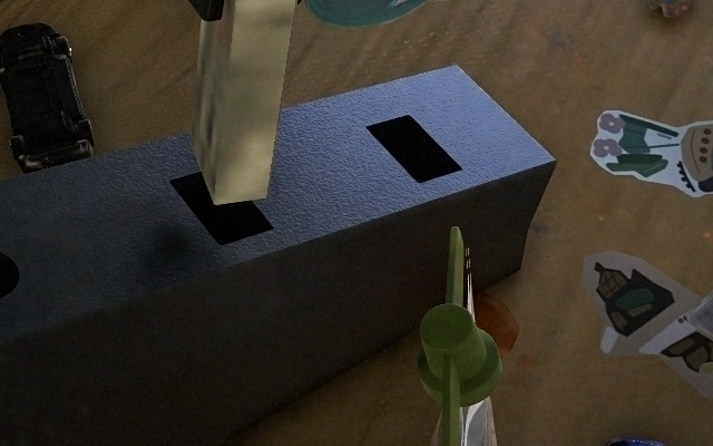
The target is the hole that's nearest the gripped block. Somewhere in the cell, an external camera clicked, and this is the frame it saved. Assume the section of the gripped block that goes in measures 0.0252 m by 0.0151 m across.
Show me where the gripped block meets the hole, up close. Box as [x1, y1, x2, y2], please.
[10, 0, 360, 350]
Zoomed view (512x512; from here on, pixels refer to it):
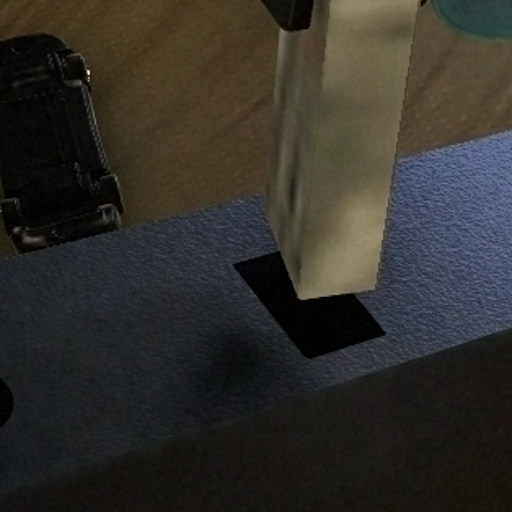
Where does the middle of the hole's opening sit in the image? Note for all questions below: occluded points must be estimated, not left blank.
x=309, y=299
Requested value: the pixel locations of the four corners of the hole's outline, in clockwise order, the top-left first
x=231, y=264, x=311, y=242, x=387, y=334, x=306, y=359
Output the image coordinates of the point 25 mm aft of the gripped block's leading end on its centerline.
x=331, y=145
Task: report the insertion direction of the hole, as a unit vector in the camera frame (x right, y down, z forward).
[-0.23, 0.72, 0.66]
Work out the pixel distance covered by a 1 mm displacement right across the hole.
5.3
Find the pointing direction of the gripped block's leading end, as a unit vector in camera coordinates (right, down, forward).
[-0.15, 0.70, 0.70]
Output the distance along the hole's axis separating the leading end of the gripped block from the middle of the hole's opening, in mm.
12.6 mm
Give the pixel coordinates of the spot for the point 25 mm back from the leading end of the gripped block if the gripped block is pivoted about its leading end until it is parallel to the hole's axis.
x=342, y=143
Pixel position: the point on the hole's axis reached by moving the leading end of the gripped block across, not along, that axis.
x=319, y=249
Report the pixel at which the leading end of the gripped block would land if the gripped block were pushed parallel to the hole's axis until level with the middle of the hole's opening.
x=309, y=299
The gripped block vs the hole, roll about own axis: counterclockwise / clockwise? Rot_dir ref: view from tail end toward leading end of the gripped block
clockwise
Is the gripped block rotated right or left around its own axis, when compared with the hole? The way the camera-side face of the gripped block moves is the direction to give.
left
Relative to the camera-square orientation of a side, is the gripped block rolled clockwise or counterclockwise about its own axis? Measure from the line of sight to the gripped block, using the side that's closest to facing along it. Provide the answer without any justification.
counterclockwise
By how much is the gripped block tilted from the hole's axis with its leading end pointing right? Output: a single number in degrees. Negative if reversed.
4
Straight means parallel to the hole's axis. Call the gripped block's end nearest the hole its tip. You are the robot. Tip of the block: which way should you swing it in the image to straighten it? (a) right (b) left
b
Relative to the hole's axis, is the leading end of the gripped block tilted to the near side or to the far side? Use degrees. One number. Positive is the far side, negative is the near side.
3
